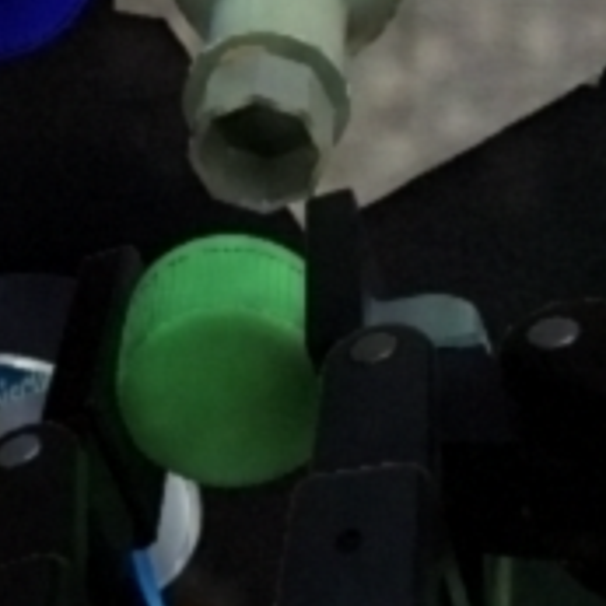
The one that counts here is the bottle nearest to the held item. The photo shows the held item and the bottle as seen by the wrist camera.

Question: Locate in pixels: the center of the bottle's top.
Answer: [258, 154]

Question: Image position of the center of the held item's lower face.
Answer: [231, 326]

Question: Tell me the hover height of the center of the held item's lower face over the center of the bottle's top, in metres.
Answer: 0.0338

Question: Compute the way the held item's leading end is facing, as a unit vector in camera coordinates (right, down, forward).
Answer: [-0.01, -0.37, 0.93]

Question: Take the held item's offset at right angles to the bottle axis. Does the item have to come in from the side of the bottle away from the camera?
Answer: Yes

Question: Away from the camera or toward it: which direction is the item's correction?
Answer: Toward the camera.

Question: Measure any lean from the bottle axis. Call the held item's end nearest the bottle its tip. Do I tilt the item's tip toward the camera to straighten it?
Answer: Yes.

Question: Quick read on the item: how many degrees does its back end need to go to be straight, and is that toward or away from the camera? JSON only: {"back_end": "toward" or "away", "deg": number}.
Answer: {"back_end": "away", "deg": 11}

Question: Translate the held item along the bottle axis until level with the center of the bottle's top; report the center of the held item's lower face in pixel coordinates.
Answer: [257, 169]

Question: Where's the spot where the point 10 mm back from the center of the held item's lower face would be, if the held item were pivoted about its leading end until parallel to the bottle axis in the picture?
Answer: [221, 383]
